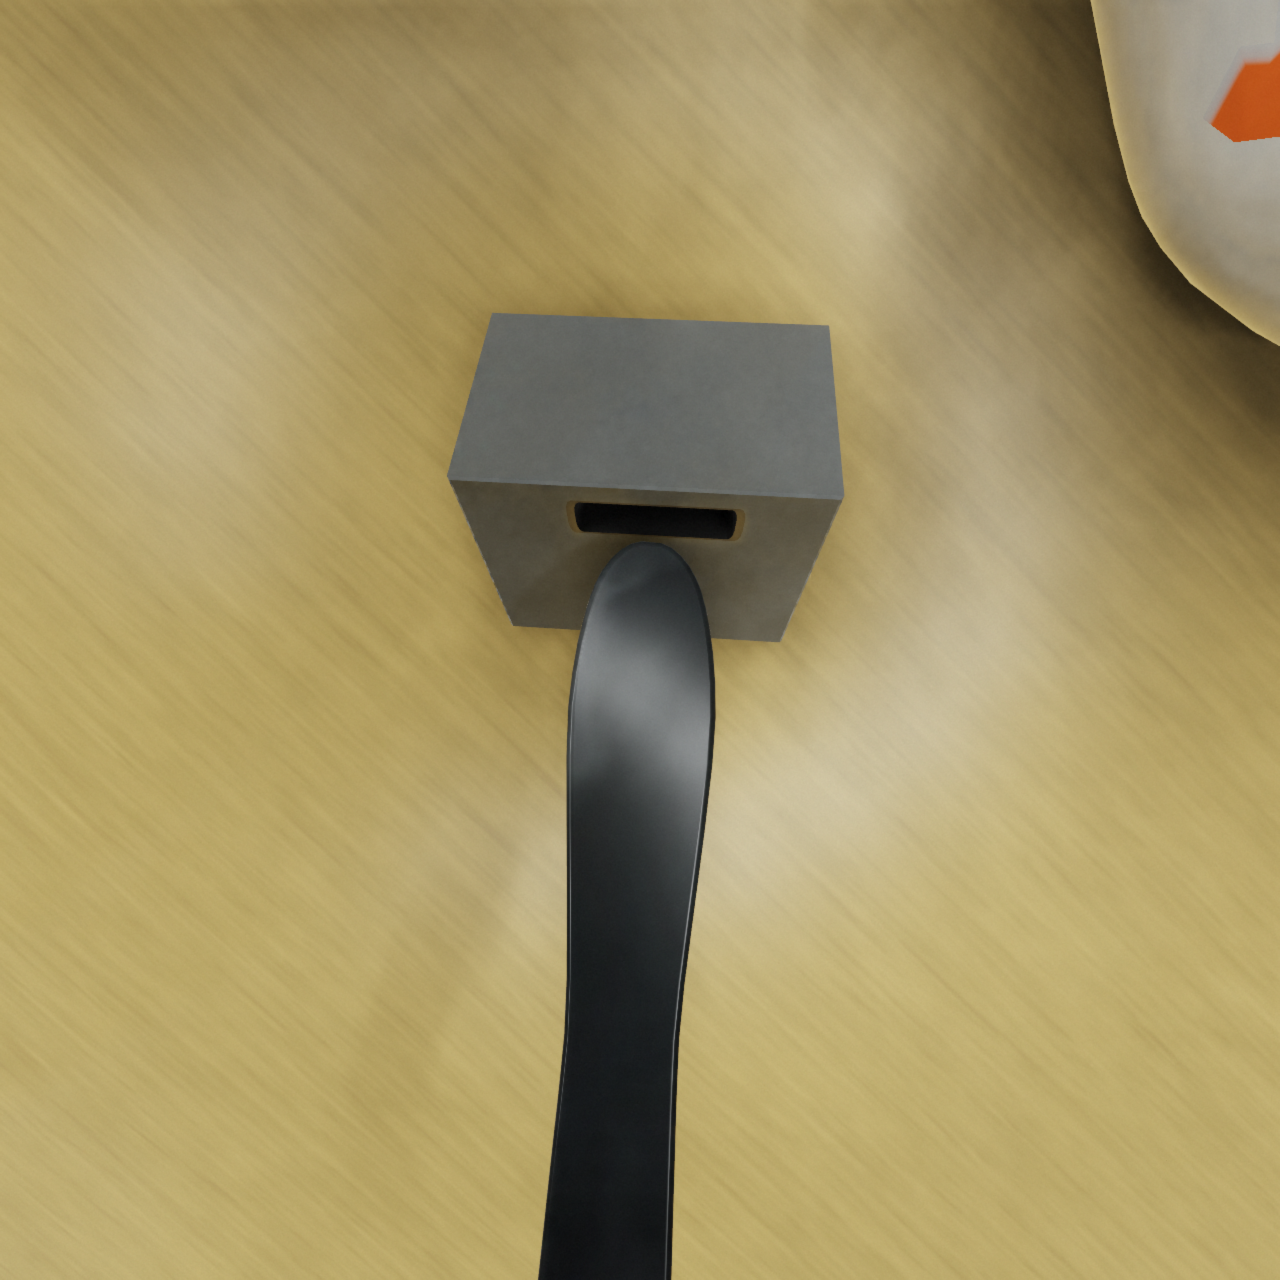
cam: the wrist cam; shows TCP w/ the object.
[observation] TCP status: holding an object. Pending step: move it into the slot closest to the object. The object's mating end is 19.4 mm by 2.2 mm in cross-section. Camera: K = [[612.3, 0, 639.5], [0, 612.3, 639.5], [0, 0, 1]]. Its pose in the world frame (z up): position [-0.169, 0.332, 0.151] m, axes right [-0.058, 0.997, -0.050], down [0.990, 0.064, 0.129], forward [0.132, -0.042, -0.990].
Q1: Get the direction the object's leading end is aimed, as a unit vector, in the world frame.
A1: [-0.91, -0.01, -0.41]

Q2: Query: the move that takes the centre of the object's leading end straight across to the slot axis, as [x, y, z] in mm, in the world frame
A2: [0.3, 0.3, -0.4]

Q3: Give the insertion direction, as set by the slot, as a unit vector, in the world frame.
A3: [-0.83, 0.00, -0.56]

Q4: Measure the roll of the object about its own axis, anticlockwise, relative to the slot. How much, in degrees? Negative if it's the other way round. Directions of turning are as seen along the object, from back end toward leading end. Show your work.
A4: Across its leading end, its midline runs from (622, 540) to (679, 546)
Matched to the slot, that would run from (622, 542) to (679, 545)
So it's rolled about 7° clockwise
Answer: -7

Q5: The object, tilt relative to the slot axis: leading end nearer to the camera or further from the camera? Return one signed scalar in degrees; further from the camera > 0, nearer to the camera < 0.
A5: -9

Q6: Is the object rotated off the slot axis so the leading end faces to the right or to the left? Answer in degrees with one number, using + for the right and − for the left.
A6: -1

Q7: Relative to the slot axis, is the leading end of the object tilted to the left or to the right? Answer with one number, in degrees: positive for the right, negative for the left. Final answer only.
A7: -1
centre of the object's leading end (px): (651, 543)
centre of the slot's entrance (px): (654, 521)
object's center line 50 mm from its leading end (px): (628, 911)
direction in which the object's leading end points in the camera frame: [0.06, -0.95, 0.29]
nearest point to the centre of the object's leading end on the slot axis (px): (653, 545)
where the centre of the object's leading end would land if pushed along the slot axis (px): (653, 519)
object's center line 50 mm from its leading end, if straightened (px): (620, 913)
